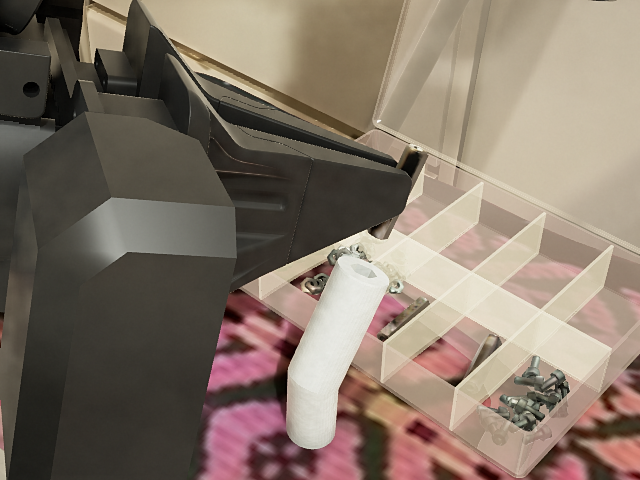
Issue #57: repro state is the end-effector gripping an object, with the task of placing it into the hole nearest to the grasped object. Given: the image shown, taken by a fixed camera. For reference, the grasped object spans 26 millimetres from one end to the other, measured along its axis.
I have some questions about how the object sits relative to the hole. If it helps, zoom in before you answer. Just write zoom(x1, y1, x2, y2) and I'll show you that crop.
zoom(270, 120, 480, 330)
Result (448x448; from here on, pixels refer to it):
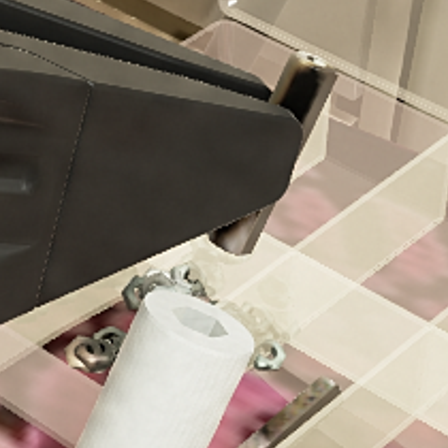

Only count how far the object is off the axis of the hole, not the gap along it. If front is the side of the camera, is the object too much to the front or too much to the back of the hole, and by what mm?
Too much to the front, 3.3 mm.

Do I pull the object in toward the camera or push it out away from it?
Push it out away from the camera, 3.3 mm.

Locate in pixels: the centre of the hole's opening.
[199, 321]

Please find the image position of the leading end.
[227, 245]

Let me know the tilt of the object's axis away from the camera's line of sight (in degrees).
72°

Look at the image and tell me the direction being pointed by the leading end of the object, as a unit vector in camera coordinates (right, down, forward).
[-0.40, 0.85, 0.34]

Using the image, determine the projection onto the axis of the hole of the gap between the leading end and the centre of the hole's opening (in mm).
12.1 mm

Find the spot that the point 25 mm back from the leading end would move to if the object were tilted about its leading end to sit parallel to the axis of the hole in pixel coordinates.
[309, 68]

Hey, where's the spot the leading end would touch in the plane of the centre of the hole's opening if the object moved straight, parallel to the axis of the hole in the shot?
[189, 326]

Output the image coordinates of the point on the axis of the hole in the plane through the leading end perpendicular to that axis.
[237, 241]
